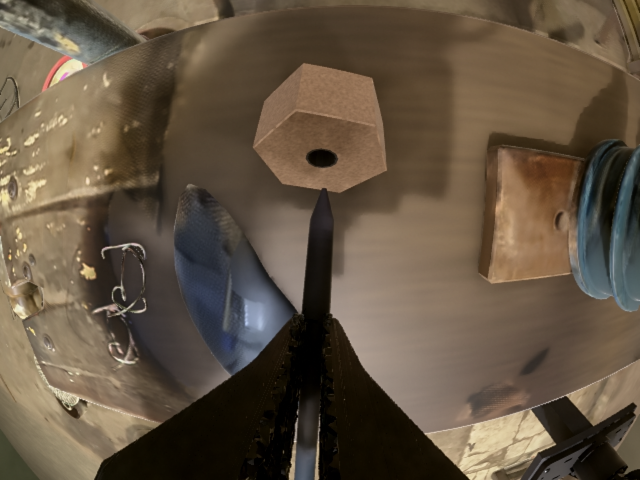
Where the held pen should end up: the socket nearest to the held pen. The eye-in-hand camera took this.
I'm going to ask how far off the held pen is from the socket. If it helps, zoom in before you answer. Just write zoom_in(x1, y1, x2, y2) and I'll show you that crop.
zoom_in(270, 110, 430, 270)
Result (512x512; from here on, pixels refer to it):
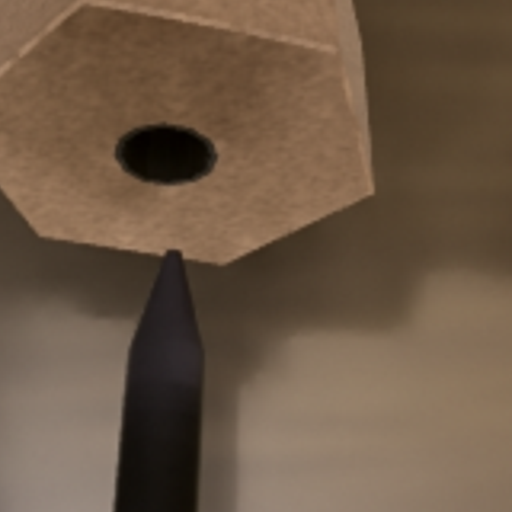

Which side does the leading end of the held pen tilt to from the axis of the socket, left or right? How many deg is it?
0.2° right

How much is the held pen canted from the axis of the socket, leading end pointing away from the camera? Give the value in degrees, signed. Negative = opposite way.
-7.5

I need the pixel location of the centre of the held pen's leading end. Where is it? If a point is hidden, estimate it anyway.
(173, 252)

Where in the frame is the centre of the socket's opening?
(166, 155)

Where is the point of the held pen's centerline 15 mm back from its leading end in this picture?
(165, 374)

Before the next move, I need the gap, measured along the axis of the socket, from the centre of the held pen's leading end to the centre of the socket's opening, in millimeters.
14.0

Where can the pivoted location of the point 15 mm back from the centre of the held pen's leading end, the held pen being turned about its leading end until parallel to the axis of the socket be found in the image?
(166, 368)

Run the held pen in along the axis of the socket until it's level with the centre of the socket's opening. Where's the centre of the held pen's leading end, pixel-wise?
(179, 157)

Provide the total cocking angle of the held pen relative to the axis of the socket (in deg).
7.5
